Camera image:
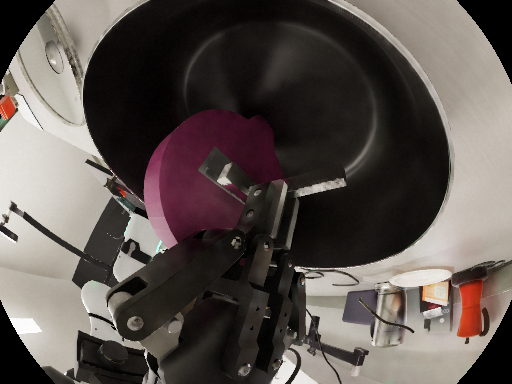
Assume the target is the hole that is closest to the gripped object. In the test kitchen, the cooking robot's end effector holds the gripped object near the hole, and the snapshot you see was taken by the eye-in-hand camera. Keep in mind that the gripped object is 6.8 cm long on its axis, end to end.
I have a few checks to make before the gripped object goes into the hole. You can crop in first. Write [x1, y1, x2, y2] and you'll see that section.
[170, 50, 390, 270]
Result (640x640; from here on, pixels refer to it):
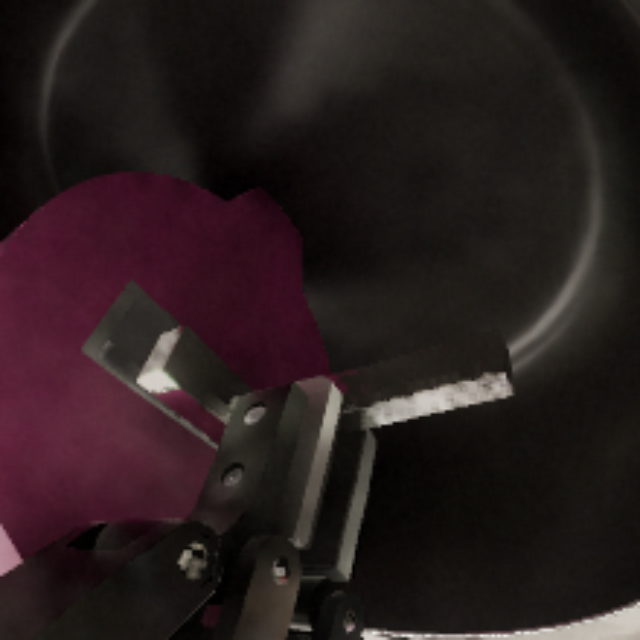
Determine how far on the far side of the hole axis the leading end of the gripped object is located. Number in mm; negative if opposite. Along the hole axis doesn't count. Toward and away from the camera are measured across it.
0.1
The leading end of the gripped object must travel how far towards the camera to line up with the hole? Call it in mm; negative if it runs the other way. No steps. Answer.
0.1
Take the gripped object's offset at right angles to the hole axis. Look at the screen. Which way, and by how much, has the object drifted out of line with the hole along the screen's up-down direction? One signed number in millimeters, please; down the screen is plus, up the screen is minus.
+7.4 mm
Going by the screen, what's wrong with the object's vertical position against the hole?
It's low
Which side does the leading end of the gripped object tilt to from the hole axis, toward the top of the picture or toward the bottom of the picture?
Down
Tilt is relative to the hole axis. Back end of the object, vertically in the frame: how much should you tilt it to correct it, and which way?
6°, down
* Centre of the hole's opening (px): x=207, y=400
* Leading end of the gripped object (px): x=226, y=427
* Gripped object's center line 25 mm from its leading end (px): x=313, y=401
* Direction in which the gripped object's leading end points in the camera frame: [-0.79, 0.24, 0.56]
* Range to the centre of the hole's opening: 13.9 cm
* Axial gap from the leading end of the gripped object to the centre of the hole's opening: 4.7 mm
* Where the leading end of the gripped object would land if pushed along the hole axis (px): x=212, y=429
